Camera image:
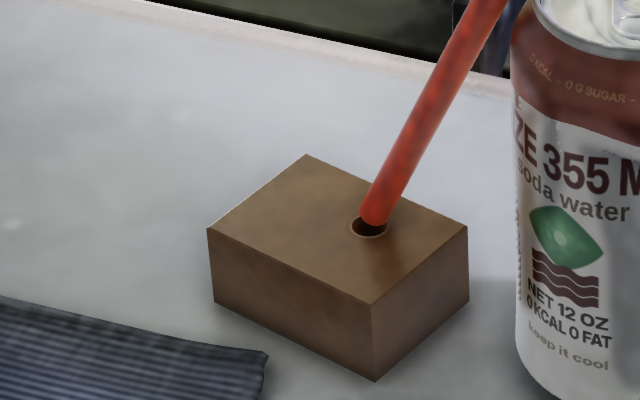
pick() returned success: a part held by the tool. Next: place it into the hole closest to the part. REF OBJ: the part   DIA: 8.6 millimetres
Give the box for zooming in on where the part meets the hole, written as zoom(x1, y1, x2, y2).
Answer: zoom(320, 120, 430, 230)
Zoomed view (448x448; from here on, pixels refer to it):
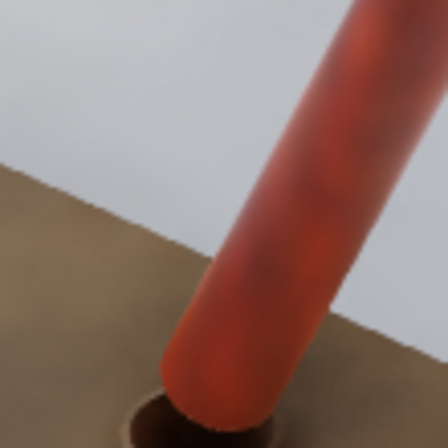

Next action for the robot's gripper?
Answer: Swing the part's upper end 21° left and 14° to the far side, pivoting on its bottom. Move the part 1.2 mm left and 2.7 mm to the near side. Then push it straight in.
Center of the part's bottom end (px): [216, 385]
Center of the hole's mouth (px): [201, 429]
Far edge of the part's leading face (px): [218, 338]
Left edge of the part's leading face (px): [157, 374]
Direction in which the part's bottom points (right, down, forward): [-0.31, 0.60, 0.74]
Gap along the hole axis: 1.7 mm
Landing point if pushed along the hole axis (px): [217, 405]
